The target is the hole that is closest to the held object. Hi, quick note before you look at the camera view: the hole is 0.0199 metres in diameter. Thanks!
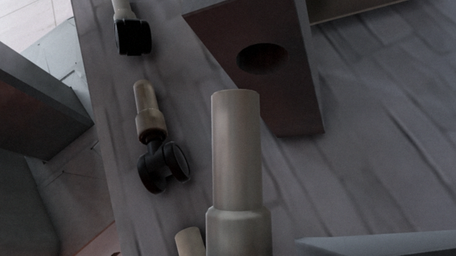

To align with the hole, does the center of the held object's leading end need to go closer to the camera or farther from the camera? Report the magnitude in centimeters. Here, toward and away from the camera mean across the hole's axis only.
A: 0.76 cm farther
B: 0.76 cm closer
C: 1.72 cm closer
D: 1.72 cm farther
A
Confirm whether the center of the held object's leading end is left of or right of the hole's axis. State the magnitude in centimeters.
Left, 0.96 cm
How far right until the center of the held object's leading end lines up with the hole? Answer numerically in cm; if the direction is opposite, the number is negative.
0.96
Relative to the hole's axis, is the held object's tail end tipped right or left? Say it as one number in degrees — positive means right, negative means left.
1
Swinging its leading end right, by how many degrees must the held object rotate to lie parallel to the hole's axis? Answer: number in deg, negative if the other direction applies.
1
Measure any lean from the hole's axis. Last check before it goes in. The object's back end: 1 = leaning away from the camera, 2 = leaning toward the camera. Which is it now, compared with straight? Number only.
1
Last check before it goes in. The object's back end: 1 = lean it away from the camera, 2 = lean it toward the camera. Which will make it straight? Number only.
2
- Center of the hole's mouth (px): (262, 60)
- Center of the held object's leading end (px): (235, 94)
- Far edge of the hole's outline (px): (261, 74)
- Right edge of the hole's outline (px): (289, 59)
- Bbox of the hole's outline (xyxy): [236, 43, 289, 74]
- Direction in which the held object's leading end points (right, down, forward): [-0.02, -0.99, 0.10]
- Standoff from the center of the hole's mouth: 1.84 cm
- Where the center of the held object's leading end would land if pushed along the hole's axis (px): (235, 48)
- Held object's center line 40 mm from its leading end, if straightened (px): (233, 224)
